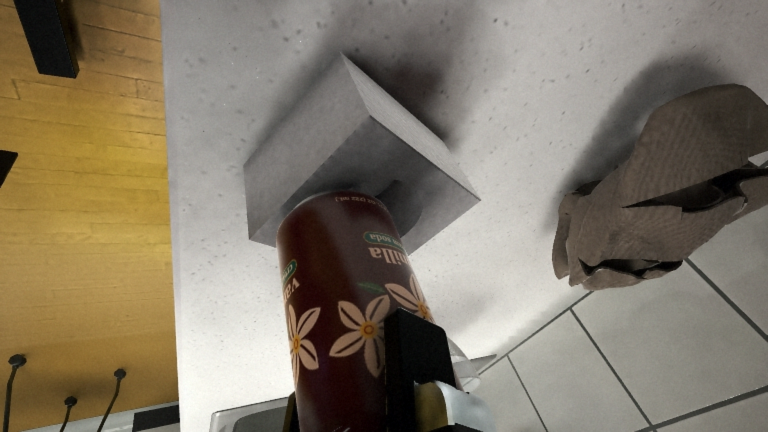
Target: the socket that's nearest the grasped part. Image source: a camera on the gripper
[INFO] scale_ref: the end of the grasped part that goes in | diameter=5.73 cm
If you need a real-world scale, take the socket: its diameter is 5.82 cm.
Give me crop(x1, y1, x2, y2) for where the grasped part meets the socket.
crop(160, 22, 570, 432)
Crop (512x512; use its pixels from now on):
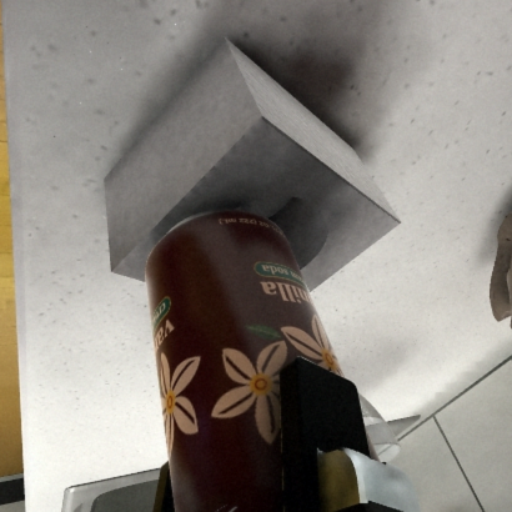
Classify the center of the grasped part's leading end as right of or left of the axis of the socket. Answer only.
Left
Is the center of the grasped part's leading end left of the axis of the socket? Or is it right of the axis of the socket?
Left
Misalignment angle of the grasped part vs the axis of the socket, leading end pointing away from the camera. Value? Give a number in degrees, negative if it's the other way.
1
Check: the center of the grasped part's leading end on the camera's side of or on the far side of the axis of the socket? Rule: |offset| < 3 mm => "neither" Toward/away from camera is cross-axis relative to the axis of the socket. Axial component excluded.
Camera's side
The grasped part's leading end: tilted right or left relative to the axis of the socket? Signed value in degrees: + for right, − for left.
0
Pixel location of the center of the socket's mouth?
[265, 246]
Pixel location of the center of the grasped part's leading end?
[215, 249]
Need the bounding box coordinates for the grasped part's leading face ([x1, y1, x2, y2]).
[155, 206, 270, 285]
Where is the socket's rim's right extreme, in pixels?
[328, 226]
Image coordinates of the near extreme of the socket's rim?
[254, 201]
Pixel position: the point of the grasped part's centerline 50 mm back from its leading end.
[244, 358]
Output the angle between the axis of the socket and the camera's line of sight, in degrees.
52 deg
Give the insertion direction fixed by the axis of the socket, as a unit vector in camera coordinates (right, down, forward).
[-0.29, -0.73, 0.61]
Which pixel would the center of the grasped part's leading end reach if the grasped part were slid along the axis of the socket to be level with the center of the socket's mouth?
[214, 246]
